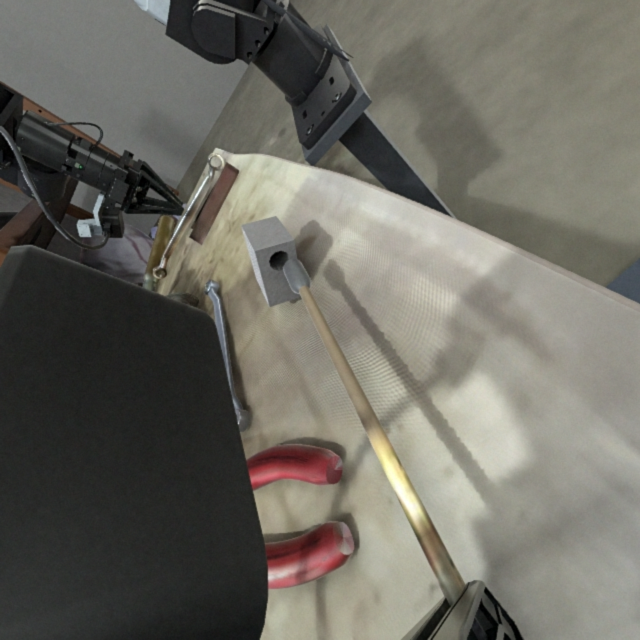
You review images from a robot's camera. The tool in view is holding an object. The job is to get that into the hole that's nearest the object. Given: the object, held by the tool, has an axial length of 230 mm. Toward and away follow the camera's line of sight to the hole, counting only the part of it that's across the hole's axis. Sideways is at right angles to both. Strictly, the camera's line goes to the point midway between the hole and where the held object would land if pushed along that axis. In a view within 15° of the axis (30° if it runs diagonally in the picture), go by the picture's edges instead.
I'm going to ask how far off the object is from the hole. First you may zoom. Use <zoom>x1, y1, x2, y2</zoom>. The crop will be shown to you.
<zoom>240, 210, 340, 310</zoom>
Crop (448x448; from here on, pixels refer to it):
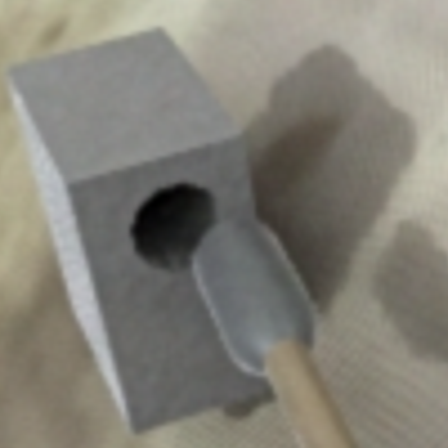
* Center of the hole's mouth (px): [178, 228]
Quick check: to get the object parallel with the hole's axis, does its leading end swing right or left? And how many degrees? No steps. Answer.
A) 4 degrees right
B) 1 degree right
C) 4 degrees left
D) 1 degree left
C
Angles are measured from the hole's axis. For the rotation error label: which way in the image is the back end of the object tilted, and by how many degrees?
Left, 4°
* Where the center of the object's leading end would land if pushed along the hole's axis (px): [215, 226]
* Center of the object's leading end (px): [235, 257]
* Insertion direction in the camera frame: [-0.38, -0.60, 0.70]
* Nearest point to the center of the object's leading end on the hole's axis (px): [197, 259]
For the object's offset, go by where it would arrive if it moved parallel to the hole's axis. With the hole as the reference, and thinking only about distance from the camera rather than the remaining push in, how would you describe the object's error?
Further from the camera than the target
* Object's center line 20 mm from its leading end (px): [271, 328]
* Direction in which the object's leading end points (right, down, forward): [-0.32, -0.63, 0.70]
